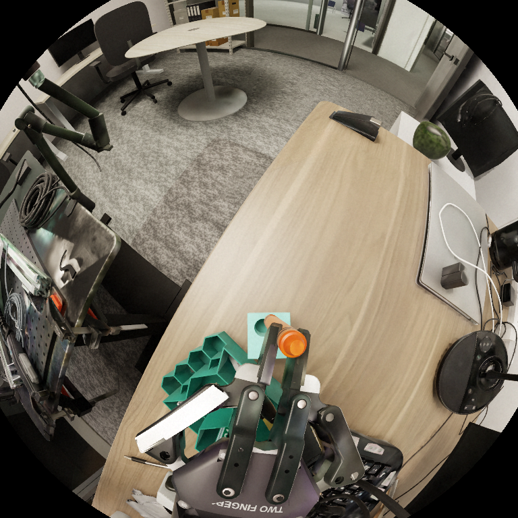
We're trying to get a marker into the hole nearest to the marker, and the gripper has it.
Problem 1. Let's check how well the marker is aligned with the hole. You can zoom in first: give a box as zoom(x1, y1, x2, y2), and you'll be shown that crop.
zoom(240, 270, 340, 370)
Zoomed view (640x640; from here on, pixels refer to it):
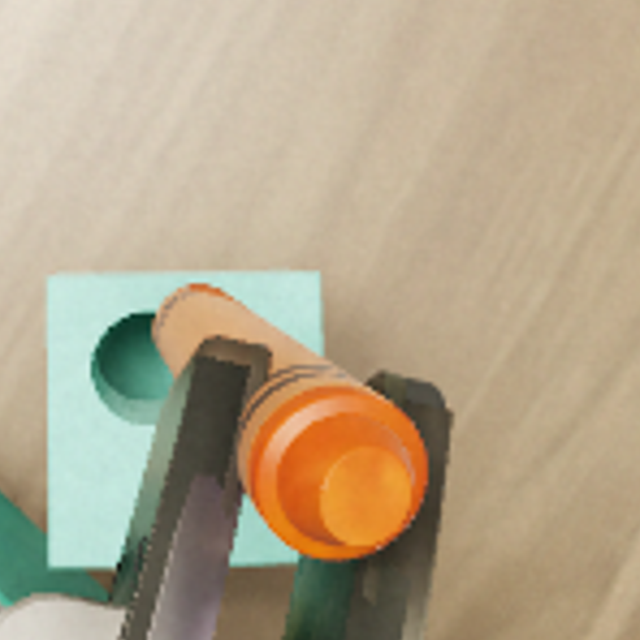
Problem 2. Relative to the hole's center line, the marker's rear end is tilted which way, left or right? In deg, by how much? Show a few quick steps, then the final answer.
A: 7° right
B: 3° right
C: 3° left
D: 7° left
Leading end at (197, 326)
50 mm back along its center line: (241, 372)
If it were straight, that would be at (220, 348)
The difference has a component of 21.4 px right
At about 8.08 px/mm, that's 21.4 / 8.08 = 2.6 mm
Its rear end leans asin(2.6 / 50) = 3° that way, so its leading end points left
=> B
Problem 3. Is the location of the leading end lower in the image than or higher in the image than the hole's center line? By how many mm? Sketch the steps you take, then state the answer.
Leading end at (197, 326), hole at (149, 368)
Gap along the axis ≈ 2.5 mm
Pushed straight in, it lands at (197, 325)
Its miss has a component of 42.4 px up in the image
Scale that way ≈ 6.0 px/mm
Offset = 42.4 / 6.0 = 7.1 mm
=> Higher, 7.1 mm
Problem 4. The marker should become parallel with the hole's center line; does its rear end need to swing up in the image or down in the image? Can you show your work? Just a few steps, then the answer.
Leading end at (197, 326)
50 mm back along its center line: (241, 372)
If it were straight, that would be at (220, 348)
The difference has a component of 24.7 px down in the image
At about 7.89 px/mm, that's 24.7 / 7.89 = 3.1 mm
Its rear end leans asin(3.1 / 50) = 4° that way, so its leading end points up in the image
=> Up
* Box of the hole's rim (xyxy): [90, 311, 208, 425]
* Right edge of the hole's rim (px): (209, 368)
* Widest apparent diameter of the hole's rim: 118 px
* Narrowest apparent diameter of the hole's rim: 114 px
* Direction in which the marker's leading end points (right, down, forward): [-0.05, 0.18, 0.98]
